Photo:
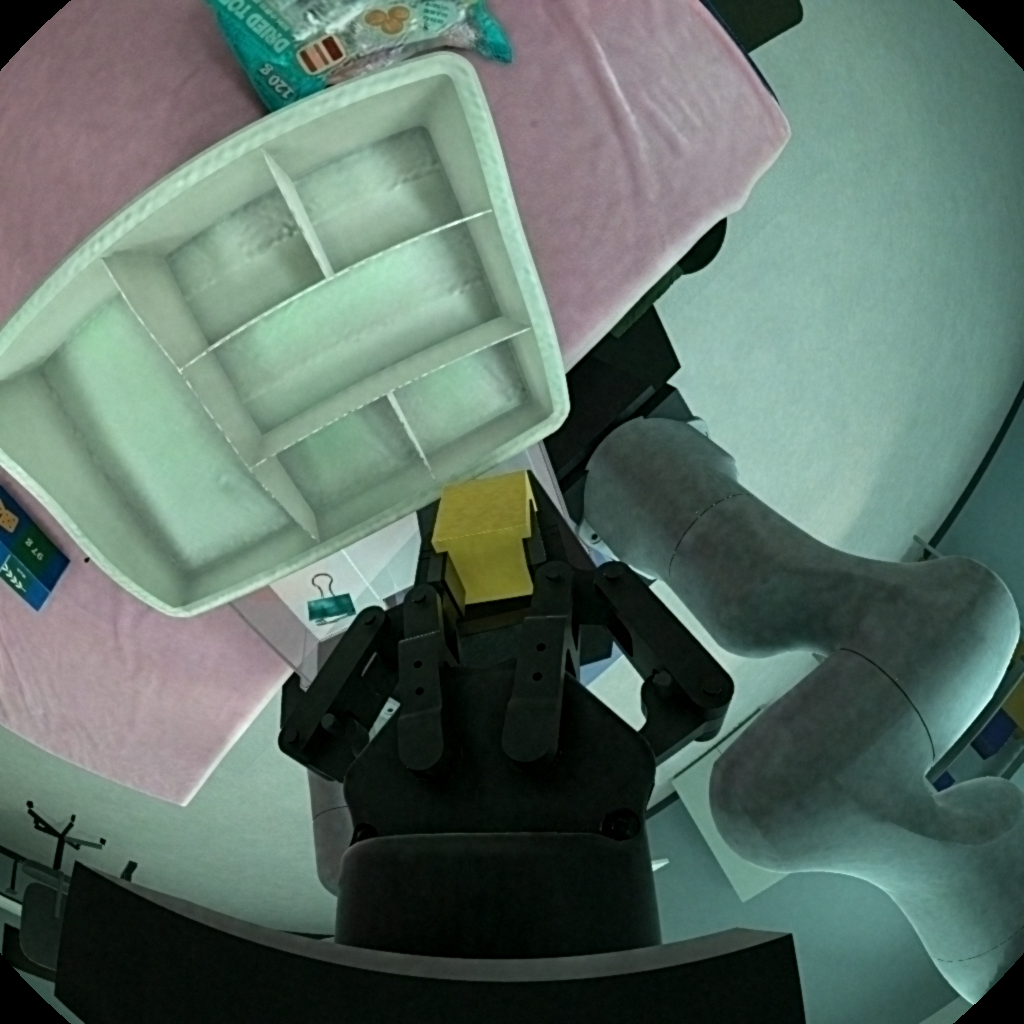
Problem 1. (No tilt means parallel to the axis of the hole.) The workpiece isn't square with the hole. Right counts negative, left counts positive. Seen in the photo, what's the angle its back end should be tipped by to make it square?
-11.0°
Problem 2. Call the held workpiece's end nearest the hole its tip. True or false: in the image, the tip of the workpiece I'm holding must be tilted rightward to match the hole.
False
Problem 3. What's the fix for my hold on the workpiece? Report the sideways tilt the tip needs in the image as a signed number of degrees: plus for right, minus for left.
-11.0°
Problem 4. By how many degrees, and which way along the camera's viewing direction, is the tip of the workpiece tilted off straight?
4.4° away from the camera
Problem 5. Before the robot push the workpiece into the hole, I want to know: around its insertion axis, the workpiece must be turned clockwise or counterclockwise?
Counterclockwise
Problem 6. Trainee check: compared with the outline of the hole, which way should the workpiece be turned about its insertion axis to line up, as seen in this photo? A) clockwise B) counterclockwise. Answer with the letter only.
B
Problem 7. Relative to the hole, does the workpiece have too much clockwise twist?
Yes.
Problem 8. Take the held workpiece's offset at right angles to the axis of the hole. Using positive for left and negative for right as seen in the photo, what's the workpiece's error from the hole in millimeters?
-7 mm
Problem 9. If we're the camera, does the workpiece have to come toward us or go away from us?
away from us
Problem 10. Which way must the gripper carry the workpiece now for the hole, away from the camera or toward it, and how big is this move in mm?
Away from the camera, 2 mm.
